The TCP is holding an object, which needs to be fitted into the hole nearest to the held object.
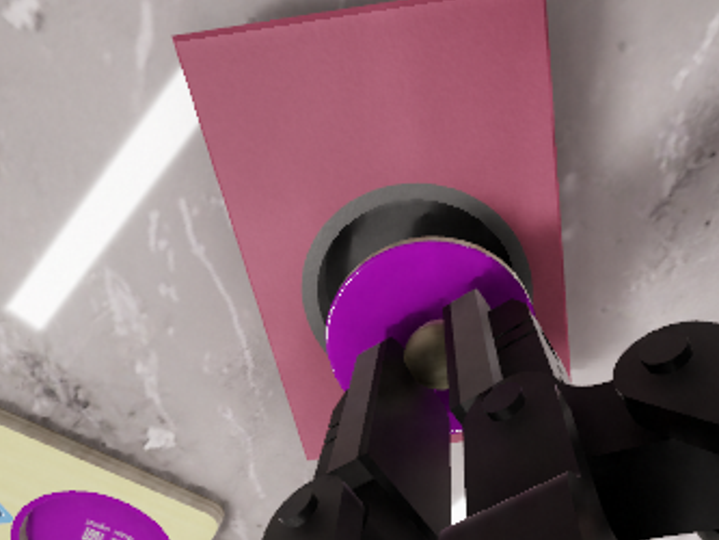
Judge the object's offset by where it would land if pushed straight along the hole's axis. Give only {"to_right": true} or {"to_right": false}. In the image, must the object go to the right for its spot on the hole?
{"to_right": false}
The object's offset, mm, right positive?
3.9 mm
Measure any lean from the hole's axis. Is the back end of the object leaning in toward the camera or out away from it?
toward
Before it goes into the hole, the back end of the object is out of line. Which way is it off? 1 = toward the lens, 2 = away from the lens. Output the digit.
1
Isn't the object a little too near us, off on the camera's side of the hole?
No
